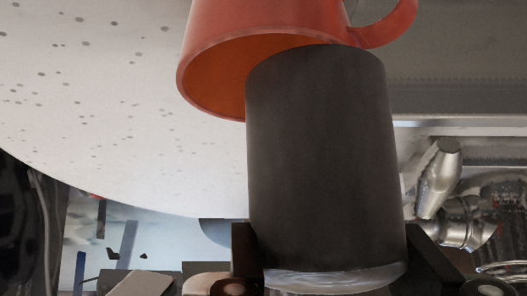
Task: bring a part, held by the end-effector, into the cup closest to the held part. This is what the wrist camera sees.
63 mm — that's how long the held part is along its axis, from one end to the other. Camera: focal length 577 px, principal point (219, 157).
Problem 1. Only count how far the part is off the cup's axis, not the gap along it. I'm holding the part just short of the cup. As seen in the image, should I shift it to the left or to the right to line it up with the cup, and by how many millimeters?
To the left, 14.1 mm
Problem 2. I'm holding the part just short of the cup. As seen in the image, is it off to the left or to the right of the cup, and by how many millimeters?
To the right, 14.1 mm
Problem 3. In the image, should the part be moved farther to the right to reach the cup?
No
